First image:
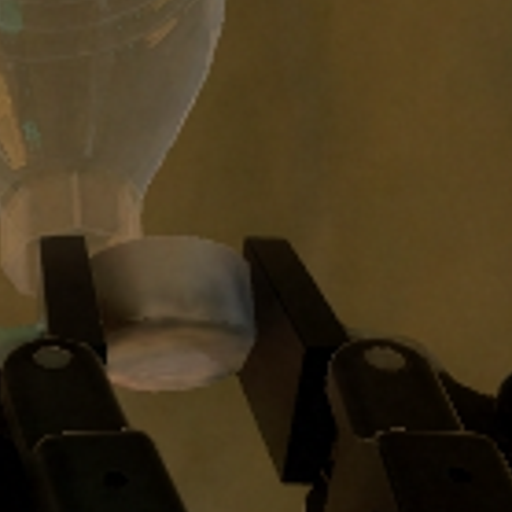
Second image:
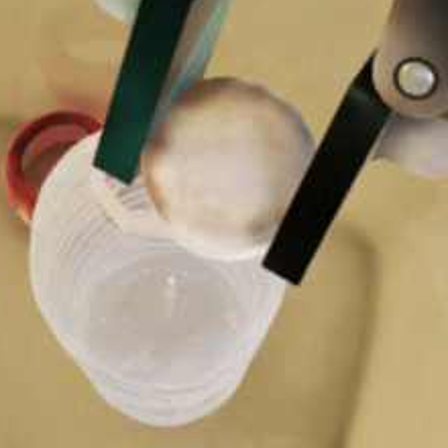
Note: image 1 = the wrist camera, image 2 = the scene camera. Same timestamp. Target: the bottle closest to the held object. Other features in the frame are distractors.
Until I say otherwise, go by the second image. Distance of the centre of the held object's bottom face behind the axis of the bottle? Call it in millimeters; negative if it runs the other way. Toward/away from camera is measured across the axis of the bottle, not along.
-4
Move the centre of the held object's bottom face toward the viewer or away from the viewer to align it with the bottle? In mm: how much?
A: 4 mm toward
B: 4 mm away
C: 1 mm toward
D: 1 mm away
B
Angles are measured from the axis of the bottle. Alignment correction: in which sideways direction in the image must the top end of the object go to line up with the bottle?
Right
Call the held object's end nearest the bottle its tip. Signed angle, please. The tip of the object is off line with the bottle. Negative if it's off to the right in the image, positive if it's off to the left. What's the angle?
-3°
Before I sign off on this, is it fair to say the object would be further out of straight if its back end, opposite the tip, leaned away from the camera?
No
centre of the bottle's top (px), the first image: [72, 266]
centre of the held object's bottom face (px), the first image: [160, 277]
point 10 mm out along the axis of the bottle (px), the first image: [75, 319]
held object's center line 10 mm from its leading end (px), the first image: [164, 334]
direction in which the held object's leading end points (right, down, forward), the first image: [0.00, -0.91, 0.42]
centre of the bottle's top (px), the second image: [154, 161]
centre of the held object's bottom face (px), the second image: [228, 180]
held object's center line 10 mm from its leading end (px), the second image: [229, 163]
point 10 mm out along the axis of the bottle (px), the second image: [153, 139]
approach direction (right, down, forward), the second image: [-0.06, 0.40, 0.91]
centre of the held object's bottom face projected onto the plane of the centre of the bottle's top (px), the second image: [227, 187]
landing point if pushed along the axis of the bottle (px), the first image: [158, 258]
